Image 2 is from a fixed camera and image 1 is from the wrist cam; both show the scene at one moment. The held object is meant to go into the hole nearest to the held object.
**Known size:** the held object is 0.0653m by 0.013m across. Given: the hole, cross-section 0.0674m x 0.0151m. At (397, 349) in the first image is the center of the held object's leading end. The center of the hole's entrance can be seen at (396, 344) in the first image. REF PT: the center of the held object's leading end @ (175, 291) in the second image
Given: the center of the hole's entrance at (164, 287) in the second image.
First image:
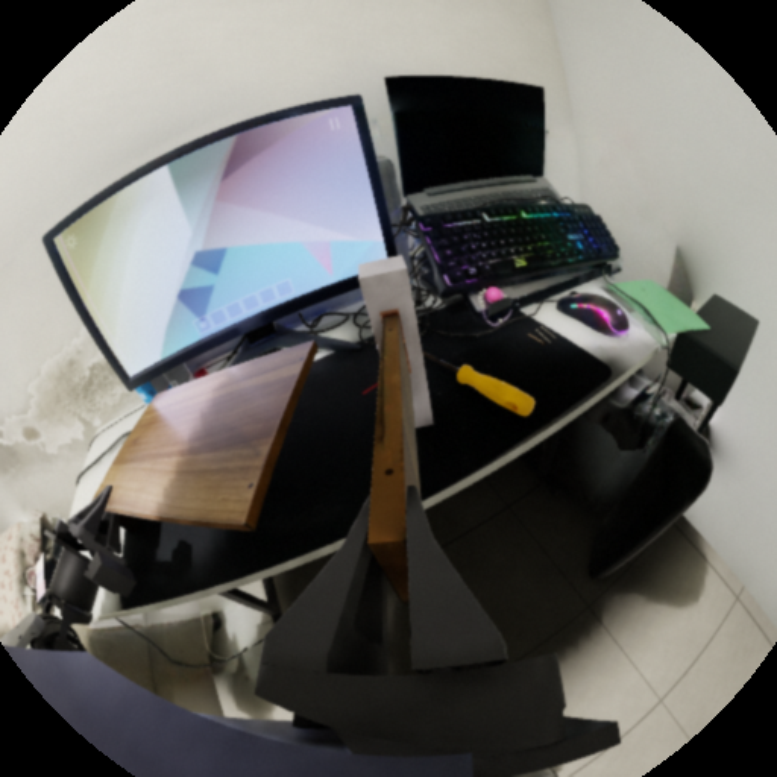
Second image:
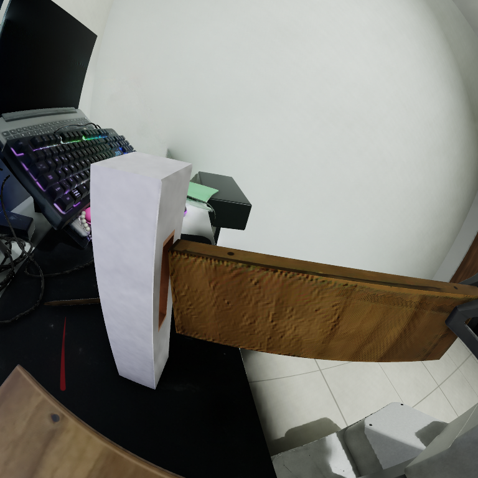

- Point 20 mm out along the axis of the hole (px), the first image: (399, 357)
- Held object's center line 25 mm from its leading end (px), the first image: (398, 362)
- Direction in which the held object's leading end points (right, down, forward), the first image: [0.01, -0.54, 0.84]
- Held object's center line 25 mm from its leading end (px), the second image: (215, 300)
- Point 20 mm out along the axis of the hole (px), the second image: (195, 297)
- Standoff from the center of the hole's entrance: 7.5 mm
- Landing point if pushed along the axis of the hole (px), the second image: (164, 287)
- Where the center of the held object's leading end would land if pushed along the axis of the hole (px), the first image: (396, 344)
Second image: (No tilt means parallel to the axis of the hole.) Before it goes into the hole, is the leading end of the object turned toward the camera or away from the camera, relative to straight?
away
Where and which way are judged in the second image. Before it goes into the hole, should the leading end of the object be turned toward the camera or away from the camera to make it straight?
toward
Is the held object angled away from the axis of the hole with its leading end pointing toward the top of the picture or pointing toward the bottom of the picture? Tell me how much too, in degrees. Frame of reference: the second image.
4° down
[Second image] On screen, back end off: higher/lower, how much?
Higher, 4°
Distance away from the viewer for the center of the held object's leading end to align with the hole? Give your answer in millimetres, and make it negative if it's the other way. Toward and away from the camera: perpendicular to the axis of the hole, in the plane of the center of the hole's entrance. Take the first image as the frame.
-0.1
